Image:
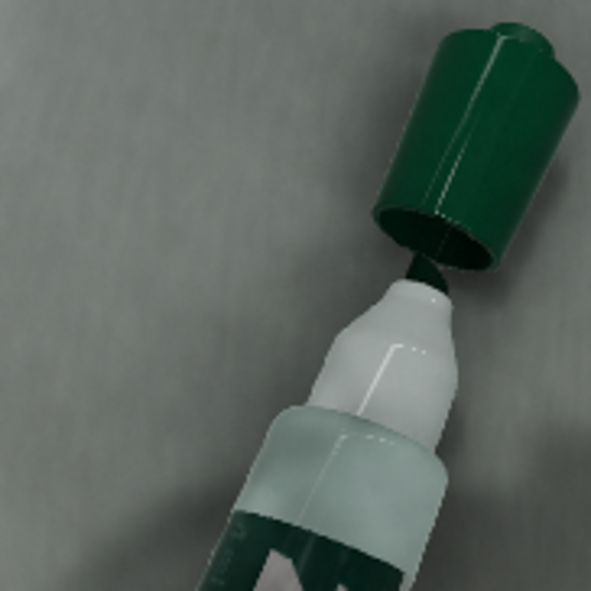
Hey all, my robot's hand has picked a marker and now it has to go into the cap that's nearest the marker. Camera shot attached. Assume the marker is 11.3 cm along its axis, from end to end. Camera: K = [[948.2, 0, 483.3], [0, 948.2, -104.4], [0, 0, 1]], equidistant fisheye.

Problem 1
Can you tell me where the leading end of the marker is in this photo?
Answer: (426, 257)

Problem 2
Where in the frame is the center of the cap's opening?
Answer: (434, 240)

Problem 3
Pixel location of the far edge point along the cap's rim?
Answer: (427, 257)

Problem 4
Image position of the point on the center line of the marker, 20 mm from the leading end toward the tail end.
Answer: (361, 423)

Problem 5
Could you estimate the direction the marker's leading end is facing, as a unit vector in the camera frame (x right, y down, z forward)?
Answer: [0.28, -0.60, 0.75]

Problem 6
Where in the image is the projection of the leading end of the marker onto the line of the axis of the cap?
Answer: (424, 264)

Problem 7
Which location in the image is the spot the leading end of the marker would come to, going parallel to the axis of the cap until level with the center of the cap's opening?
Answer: (437, 233)

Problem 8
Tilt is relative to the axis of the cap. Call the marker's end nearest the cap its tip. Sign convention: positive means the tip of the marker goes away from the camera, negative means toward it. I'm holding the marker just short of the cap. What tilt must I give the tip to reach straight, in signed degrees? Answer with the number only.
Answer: -9

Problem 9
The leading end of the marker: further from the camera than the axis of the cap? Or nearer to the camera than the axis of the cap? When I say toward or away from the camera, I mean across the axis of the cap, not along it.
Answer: nearer

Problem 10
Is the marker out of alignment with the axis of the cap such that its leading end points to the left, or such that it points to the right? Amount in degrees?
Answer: left, 3°
